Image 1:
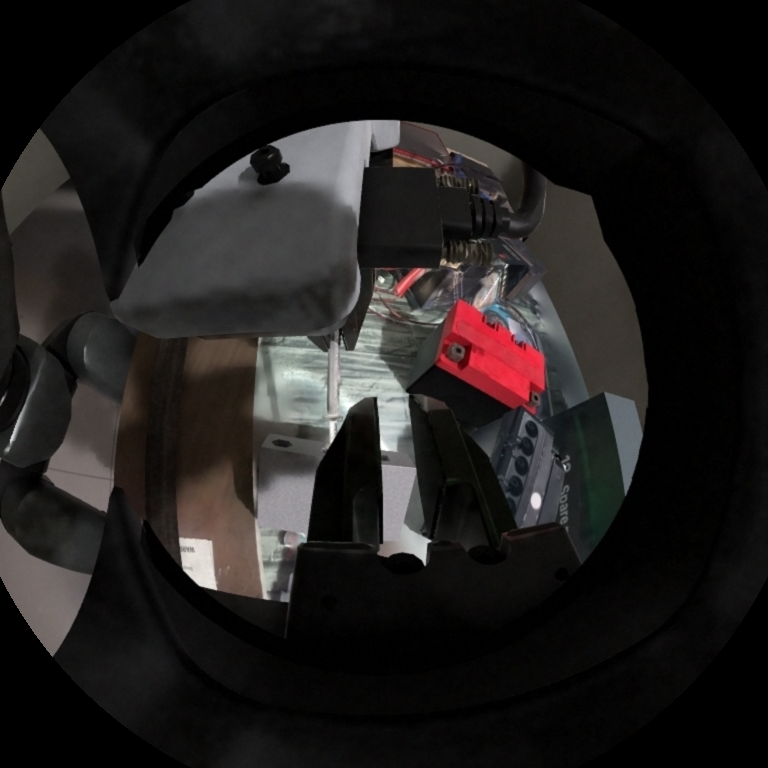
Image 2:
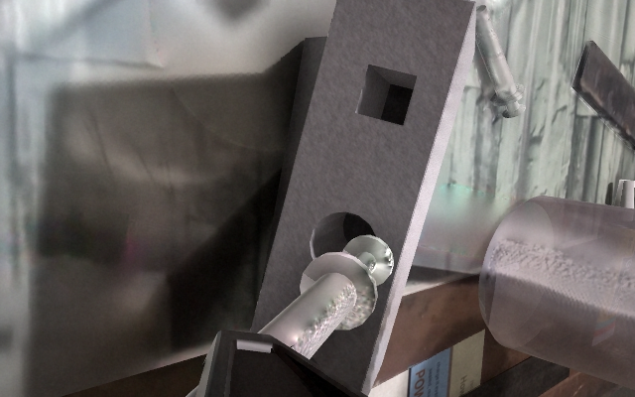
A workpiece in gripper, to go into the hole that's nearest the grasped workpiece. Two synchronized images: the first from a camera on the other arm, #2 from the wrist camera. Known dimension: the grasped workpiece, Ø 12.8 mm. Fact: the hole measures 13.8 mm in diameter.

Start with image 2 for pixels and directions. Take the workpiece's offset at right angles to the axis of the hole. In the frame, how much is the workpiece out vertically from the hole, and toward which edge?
1.6 mm, toward the bottom edge
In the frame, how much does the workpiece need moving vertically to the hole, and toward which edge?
1.6 mm, toward the top edge
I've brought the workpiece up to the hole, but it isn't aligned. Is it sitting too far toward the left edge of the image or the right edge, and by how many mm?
The right edge, 6.0 mm
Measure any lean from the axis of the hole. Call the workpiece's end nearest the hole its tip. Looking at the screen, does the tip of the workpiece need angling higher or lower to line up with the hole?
Lower
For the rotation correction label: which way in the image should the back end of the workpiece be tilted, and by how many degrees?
Right, 6°
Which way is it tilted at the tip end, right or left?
right
